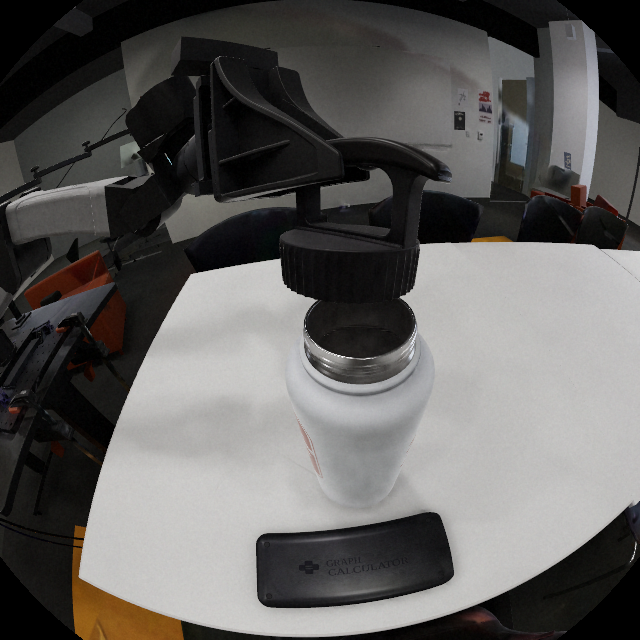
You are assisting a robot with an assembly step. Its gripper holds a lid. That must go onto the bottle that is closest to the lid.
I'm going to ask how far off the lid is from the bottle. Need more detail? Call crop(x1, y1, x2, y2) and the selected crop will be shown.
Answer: crop(160, 90, 480, 410)
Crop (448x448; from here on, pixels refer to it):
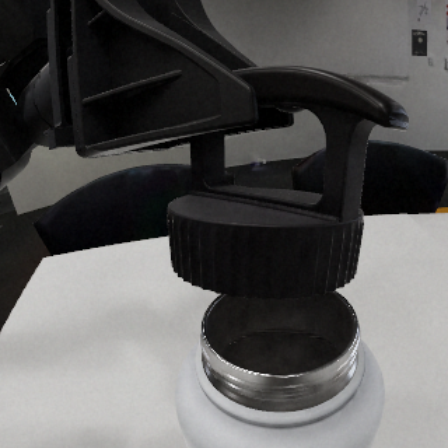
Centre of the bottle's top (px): (279, 318)
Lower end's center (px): (264, 261)
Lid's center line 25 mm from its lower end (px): (266, 194)
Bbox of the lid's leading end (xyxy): [171, 236, 355, 300]
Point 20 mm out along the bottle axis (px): (278, 270)
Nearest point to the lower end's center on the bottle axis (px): (279, 283)
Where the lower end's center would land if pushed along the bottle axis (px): (265, 294)
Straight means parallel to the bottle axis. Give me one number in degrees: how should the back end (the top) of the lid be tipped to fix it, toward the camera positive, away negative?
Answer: +11.3°
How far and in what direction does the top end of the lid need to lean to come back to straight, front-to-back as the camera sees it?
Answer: 11.3° toward the camera
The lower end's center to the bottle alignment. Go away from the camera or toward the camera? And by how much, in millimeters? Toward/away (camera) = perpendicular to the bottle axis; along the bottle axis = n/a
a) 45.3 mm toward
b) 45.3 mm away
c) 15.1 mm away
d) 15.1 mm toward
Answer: d
